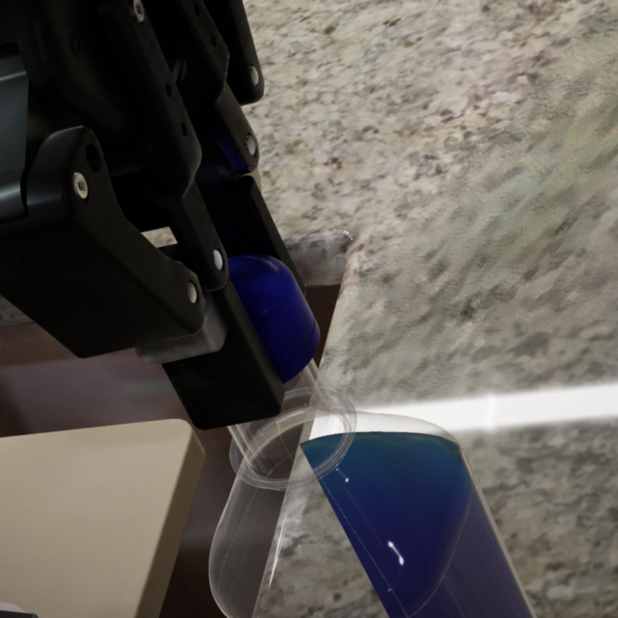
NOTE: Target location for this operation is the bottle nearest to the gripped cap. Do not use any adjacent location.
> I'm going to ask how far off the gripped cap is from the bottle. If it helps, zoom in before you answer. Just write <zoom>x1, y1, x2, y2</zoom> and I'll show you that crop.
<zoom>150, 260, 400, 510</zoom>
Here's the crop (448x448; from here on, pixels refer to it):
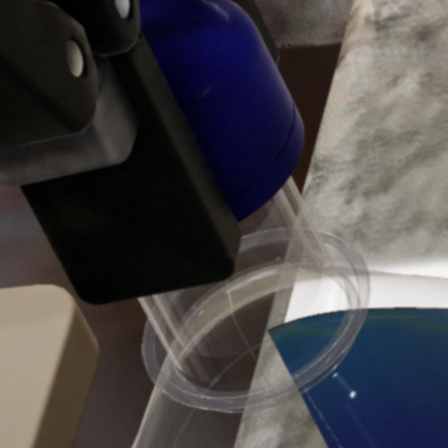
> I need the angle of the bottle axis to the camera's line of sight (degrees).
51.2
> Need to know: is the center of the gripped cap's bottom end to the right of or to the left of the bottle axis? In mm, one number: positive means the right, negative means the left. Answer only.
1.7
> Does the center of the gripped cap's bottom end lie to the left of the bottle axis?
No
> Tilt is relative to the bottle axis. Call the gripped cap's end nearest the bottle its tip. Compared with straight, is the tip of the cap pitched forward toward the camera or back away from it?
The tip is pitched forward toward the camera.
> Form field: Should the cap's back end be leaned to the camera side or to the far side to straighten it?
The back end should be leaned 2.9° to the camera side.
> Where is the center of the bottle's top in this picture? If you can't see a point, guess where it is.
(198, 207)
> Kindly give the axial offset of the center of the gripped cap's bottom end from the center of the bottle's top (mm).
7.2
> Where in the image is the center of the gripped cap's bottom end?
(193, 168)
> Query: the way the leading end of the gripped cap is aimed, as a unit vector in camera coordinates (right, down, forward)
[0.34, 0.75, 0.57]
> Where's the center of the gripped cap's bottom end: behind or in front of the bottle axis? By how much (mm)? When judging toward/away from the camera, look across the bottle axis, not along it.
1.3 mm in front
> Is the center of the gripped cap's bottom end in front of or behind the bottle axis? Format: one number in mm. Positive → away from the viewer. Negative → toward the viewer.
-1.3
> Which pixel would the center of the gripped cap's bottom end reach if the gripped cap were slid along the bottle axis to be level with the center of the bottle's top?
(213, 207)
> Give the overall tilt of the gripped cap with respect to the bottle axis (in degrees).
3.2
